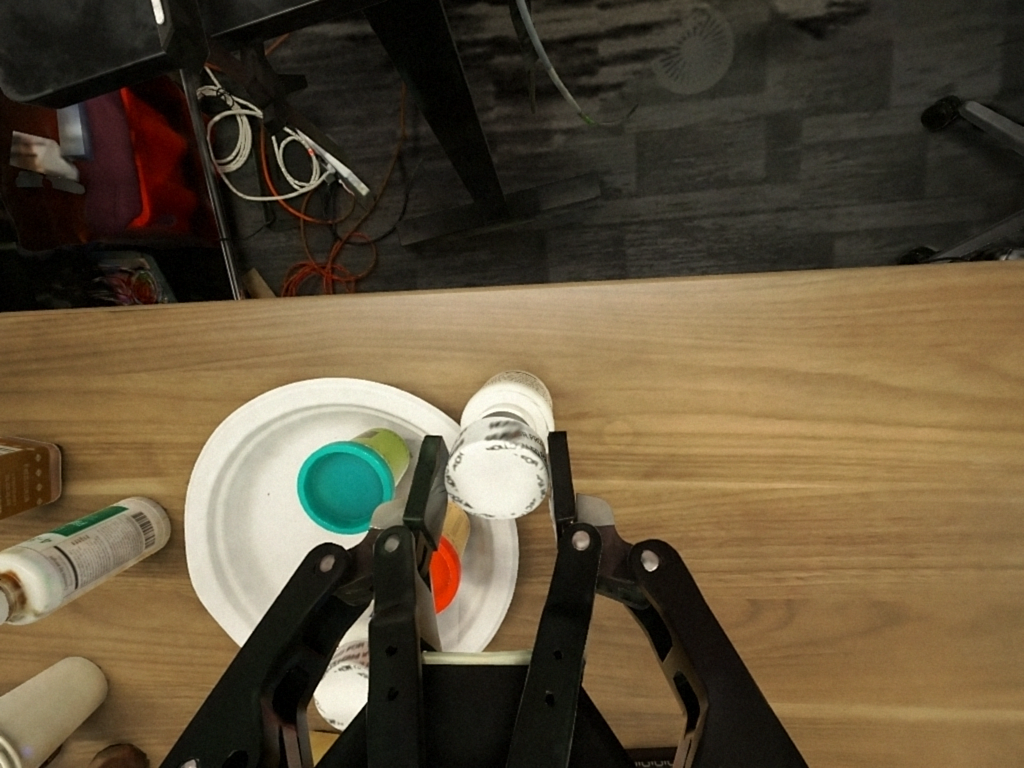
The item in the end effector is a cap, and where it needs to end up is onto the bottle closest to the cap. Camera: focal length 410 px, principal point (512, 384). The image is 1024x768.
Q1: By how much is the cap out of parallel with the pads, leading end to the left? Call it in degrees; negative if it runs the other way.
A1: 0
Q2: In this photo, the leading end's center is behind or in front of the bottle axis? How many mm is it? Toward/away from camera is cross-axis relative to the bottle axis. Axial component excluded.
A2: 1 mm behind
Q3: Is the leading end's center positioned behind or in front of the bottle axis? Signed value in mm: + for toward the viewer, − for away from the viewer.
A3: -1
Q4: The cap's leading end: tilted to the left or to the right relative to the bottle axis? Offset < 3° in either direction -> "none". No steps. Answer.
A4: Left
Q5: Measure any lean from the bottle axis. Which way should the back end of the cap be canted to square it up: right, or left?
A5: It should be canted left.
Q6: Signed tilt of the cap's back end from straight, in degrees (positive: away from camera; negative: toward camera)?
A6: +20°
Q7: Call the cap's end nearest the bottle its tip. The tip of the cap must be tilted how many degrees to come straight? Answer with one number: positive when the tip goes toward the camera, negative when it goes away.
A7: -20°
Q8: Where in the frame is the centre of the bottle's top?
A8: (502, 442)
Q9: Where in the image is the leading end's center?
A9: (499, 453)
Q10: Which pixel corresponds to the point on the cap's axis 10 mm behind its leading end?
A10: (497, 470)
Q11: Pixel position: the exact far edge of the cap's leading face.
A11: (485, 486)
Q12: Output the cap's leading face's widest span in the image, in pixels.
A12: 93
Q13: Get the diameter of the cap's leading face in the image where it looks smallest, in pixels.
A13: 73
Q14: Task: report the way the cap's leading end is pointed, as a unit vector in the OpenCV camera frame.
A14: [0.03, -0.50, 0.87]
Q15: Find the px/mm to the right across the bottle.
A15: 2.3
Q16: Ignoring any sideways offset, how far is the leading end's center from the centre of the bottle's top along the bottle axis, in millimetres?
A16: 13 mm
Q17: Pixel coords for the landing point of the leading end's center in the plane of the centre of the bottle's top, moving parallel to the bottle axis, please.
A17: (502, 443)
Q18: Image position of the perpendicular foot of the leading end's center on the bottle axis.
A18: (499, 452)
